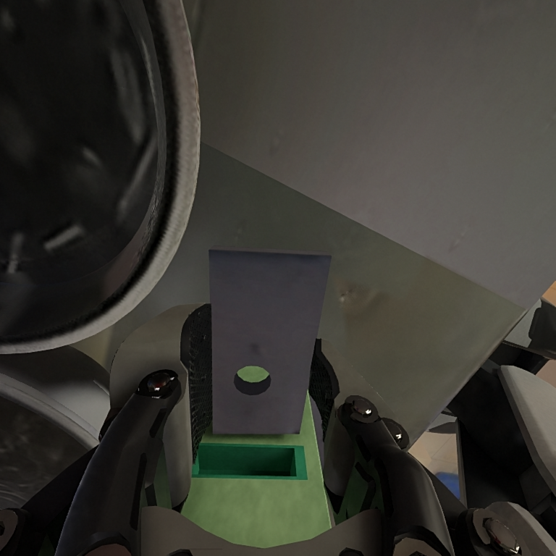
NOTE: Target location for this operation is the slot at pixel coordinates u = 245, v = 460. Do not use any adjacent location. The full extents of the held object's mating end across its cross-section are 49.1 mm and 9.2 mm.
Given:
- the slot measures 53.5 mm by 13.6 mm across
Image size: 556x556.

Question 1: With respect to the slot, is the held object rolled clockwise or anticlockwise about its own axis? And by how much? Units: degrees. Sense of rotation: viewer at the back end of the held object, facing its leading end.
1° anticlockwise
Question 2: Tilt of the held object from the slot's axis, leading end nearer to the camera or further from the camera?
Nearer
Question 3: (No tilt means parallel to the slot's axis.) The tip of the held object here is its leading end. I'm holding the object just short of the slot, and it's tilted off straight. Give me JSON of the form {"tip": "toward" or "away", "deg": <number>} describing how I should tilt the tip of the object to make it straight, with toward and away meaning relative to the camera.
{"tip": "away", "deg": 3}
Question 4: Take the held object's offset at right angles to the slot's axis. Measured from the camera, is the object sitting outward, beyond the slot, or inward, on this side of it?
Outward
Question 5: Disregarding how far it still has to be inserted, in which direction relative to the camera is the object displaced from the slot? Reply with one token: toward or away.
away
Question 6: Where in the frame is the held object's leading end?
(257, 426)
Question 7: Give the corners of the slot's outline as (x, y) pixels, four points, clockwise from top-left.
(197, 445), (294, 448), (296, 476), (189, 474)
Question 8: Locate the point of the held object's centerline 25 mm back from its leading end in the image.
(258, 392)
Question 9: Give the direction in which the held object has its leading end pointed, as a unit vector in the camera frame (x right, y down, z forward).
[-0.06, 0.94, 0.33]
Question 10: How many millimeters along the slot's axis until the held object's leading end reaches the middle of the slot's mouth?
5.7 mm
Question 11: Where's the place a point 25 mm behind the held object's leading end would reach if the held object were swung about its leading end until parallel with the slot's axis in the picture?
(259, 394)
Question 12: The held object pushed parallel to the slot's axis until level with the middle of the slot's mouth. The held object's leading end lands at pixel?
(256, 432)
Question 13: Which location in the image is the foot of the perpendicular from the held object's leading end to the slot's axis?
(245, 453)
